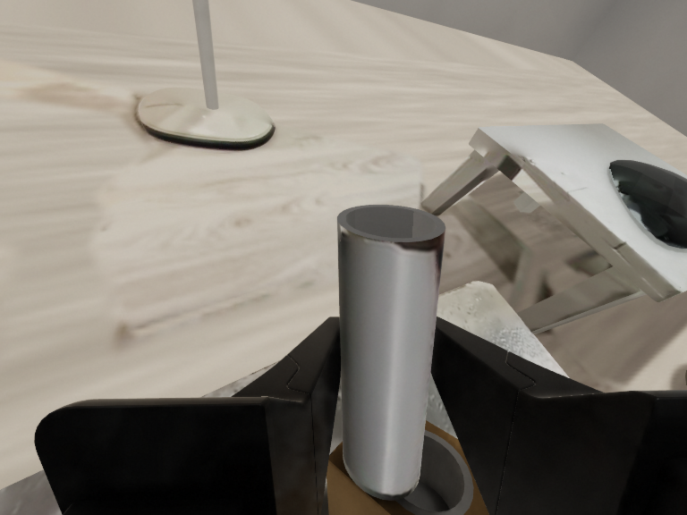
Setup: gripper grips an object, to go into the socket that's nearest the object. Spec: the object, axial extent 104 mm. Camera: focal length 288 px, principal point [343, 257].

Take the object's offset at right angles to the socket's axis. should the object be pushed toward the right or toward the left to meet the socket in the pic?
toward the right
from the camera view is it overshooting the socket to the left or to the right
to the left
